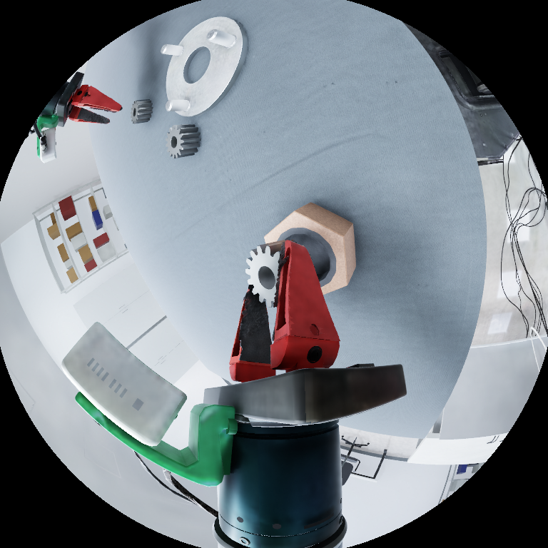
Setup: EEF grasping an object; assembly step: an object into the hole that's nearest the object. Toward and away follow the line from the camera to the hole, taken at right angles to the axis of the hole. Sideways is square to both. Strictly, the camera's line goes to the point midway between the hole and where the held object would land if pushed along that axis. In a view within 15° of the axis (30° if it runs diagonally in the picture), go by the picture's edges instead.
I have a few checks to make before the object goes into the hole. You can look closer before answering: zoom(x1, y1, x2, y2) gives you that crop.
zoom(240, 210, 360, 330)
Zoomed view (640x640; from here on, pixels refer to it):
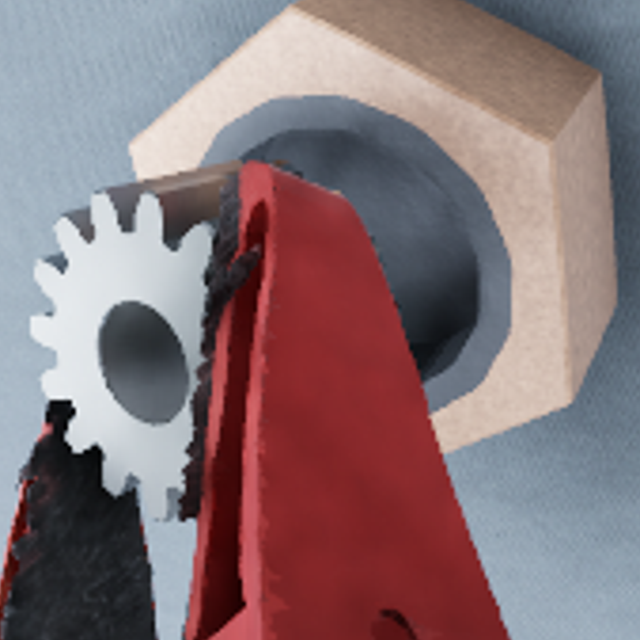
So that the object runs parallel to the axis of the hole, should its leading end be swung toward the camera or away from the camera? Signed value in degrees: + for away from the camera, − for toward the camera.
-4
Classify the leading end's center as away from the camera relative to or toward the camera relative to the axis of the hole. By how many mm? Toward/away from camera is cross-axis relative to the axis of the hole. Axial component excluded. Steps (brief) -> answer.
Leading end at (271, 311), hole at (340, 267)
Gap along the axis ≈ 17.8 mm
Pushed straight in, it lands at (327, 254)
Its miss has a component of 1.0 px toward the camera
Scale that way ≈ 5.22 px/mm
Offset = 1.0 / 5.22 = 0.2 mm
So: Toward, 0.2 mm
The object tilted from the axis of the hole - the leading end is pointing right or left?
Right
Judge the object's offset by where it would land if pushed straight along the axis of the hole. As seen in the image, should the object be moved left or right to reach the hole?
Right
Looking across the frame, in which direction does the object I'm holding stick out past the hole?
To the left.
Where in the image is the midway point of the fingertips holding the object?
(189, 305)
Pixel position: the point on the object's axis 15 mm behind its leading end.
(199, 340)
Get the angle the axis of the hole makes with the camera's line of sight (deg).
38°
